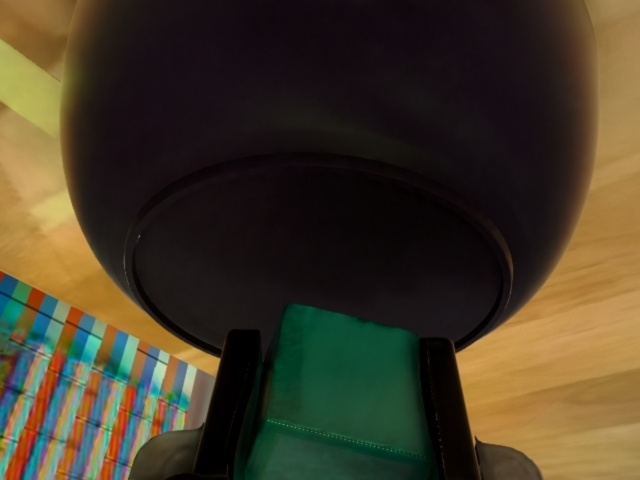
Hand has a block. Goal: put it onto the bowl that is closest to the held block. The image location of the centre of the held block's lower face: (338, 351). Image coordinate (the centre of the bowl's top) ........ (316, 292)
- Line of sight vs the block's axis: 45°
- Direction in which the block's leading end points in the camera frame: [0.06, -0.57, 0.82]

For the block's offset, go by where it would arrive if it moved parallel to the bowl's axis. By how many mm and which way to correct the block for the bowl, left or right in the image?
6.7 mm left

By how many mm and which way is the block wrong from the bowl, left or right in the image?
6.7 mm right

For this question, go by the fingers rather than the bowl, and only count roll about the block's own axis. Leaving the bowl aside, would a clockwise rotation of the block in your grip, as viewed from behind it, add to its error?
Yes
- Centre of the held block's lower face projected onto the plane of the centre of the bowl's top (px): (342, 269)

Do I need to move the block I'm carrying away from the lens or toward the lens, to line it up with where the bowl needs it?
I need to move it away from the lens.

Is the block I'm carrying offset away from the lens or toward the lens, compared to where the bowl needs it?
It's offset toward the lens.
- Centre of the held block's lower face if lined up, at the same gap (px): (310, 371)
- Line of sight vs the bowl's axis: 58°

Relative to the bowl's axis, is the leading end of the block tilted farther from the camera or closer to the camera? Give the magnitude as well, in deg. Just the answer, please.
18° farther

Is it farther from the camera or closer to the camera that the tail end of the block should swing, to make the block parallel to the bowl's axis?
Farther
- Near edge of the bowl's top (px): (320, 165)

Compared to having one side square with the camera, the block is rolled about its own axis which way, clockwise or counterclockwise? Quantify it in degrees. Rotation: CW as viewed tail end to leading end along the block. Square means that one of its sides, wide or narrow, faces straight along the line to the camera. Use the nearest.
16° clockwise
